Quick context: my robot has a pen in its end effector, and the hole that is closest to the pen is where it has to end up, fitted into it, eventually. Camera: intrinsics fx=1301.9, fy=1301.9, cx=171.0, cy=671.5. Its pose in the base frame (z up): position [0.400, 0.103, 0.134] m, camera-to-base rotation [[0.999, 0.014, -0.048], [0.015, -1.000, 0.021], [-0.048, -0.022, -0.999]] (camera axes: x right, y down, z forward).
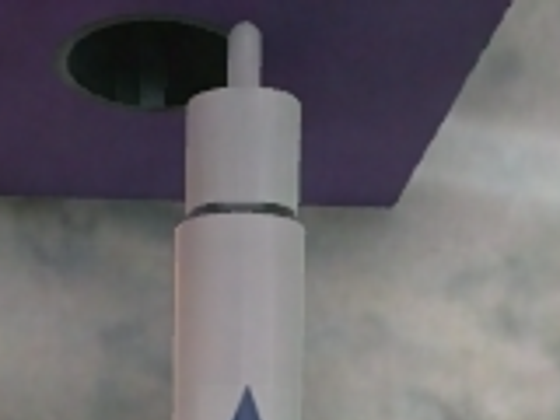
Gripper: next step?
Tilt the pen's rear end 7° closer to the camera, pivoting on its leading end. Shift the pen 0.65 cm left and 0.81 cm farther from the camera. Then guide it straight in.
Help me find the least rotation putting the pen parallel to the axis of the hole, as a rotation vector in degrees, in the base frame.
[-7, 0, 0]
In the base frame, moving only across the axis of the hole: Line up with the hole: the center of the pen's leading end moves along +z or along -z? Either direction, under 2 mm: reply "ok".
-z
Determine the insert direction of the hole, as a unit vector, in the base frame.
[0.00, 1.00, 0.00]
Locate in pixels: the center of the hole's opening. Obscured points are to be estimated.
[155, 66]
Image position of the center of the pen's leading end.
[244, 23]
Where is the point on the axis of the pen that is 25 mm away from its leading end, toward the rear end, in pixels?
[238, 385]
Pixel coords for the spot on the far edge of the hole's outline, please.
[157, 107]
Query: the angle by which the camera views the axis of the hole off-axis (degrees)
64°
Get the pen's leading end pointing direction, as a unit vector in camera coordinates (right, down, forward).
[0.01, -1.00, -0.10]
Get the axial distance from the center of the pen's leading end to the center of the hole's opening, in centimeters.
0.09 cm
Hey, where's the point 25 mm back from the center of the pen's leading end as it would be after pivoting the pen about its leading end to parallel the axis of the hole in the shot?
[240, 377]
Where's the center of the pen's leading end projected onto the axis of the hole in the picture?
[155, 78]
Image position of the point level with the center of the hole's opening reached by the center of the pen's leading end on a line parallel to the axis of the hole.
[244, 11]
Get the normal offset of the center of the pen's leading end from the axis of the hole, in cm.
1.04 cm
